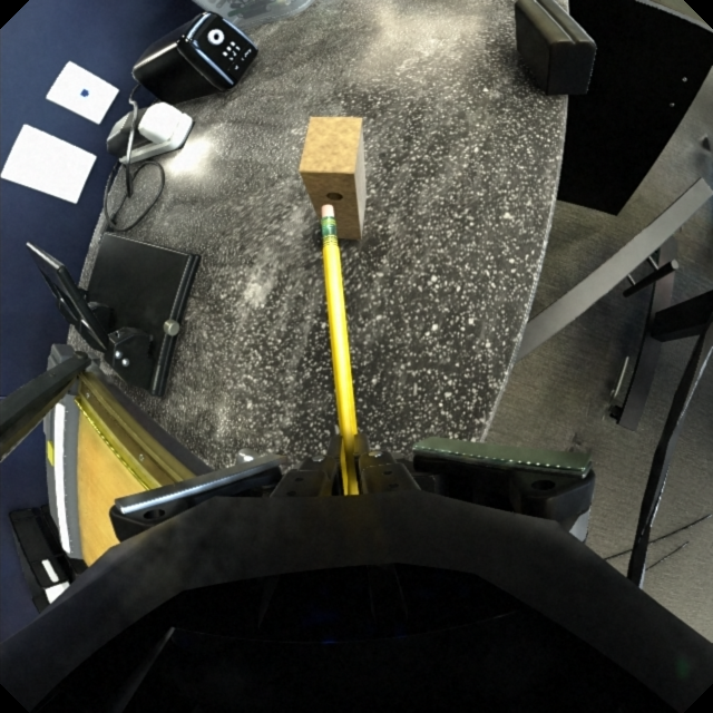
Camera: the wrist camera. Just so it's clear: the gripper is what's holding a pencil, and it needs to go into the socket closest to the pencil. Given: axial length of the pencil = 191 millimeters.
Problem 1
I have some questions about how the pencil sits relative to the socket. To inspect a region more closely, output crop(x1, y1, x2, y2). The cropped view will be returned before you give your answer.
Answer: crop(260, 160, 380, 280)
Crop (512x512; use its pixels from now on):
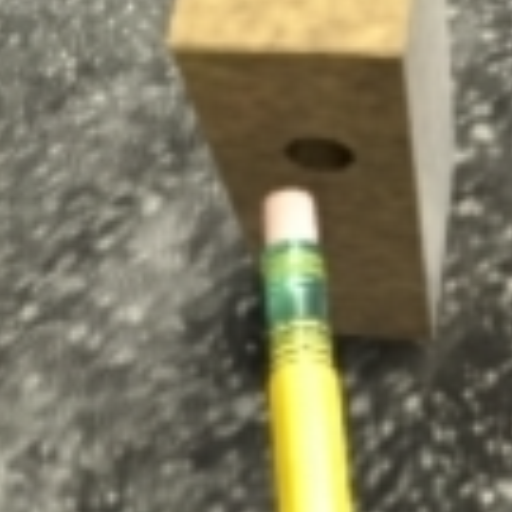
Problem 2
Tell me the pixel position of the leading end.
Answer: (287, 200)
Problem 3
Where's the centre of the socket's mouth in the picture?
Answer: (319, 154)
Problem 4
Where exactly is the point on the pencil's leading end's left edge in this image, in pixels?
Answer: (262, 201)
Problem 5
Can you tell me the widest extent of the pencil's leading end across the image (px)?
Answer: 51
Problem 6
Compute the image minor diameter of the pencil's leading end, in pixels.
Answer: 25
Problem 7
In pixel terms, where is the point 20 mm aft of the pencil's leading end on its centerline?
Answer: (300, 345)
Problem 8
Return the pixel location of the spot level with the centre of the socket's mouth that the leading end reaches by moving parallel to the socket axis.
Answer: (296, 145)
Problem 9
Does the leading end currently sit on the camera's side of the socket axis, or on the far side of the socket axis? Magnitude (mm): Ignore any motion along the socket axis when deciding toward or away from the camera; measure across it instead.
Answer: 2 mm to the camera's side
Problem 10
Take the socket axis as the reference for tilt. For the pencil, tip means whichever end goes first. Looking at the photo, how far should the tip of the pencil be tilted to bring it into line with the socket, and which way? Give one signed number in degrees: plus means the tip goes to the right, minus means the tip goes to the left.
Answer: 11°
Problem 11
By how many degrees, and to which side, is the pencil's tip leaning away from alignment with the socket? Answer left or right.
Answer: 11 degrees, left
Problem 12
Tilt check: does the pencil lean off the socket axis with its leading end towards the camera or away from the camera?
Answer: Away
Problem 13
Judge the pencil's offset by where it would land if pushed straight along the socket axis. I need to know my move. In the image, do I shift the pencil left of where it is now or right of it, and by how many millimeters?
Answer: Right of it, 3 mm
